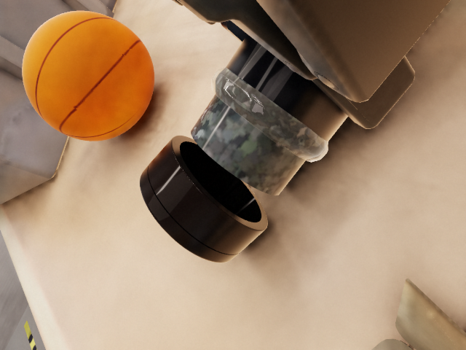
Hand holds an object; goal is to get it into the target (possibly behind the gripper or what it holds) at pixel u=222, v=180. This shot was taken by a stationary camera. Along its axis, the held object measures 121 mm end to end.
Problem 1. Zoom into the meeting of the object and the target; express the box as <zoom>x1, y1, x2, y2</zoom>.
<zoom>100, 40, 330, 270</zoom>
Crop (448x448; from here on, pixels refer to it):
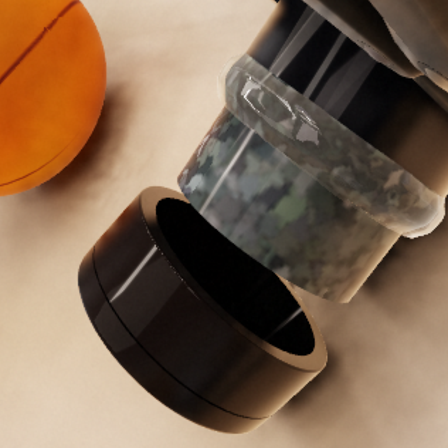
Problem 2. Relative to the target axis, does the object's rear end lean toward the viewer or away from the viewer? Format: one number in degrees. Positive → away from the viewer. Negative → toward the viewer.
1
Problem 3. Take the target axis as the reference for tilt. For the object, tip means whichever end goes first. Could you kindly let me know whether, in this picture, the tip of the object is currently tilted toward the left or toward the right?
The tip is tilted toward the right.
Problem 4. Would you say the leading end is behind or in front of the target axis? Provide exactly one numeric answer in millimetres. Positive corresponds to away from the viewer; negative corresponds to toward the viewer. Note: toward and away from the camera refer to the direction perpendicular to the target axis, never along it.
1
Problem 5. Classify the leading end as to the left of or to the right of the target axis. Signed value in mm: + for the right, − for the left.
-1
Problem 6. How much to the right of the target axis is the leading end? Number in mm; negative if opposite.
-1
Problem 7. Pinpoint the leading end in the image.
(265, 235)
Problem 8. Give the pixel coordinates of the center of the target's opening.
(238, 273)
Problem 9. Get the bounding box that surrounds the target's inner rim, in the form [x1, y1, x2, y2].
[155, 198, 315, 355]
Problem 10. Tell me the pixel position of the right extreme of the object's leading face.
(350, 298)
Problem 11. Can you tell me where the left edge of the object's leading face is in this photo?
(182, 174)
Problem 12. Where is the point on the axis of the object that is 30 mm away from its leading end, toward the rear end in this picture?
(358, 107)
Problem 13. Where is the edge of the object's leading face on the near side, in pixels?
(247, 253)
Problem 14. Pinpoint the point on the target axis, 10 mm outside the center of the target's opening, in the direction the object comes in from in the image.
(273, 238)
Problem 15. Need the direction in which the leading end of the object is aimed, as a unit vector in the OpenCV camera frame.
[-0.57, 0.78, 0.25]
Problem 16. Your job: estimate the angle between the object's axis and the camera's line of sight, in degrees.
78°
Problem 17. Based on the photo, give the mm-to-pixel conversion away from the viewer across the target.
1.5
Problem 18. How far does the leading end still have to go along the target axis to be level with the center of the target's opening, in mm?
9 mm
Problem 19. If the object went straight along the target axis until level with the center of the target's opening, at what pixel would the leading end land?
(235, 267)
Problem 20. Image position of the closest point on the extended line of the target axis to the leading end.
(269, 241)
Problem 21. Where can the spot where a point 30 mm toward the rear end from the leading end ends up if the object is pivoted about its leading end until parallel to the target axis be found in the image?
(376, 123)
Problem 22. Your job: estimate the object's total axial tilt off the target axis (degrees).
9°
